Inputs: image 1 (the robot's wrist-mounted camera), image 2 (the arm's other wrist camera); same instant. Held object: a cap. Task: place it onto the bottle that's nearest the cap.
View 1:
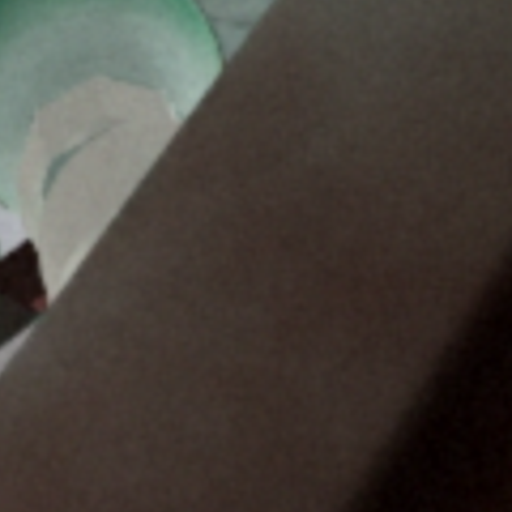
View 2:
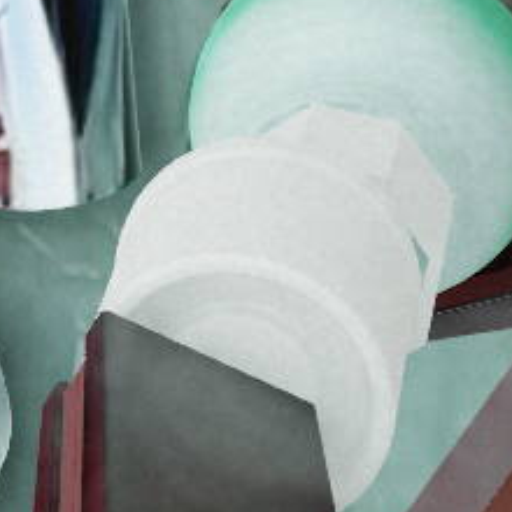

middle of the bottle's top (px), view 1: [118, 209]
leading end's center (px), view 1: [155, 231]
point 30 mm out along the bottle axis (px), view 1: [144, 317]
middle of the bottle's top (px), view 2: [320, 272]
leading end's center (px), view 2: [269, 270]
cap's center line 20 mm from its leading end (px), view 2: [243, 368]
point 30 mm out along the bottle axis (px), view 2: [278, 405]
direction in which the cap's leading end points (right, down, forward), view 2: [0.22, -0.26, 0.94]
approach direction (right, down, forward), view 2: [0.25, -0.20, 0.95]
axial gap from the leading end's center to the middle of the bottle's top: 3.5 mm
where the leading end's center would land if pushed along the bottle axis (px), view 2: [274, 257]
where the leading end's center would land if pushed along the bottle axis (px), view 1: [152, 220]
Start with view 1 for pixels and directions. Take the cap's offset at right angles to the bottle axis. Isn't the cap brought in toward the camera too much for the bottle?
No
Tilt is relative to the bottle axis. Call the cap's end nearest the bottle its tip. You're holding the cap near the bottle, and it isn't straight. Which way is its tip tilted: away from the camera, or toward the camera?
away
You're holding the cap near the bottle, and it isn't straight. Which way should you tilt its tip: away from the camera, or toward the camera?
toward
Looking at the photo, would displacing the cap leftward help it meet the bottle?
Yes
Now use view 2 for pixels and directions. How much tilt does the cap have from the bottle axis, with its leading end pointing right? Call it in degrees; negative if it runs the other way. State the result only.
-3
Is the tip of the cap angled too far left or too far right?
Too far left
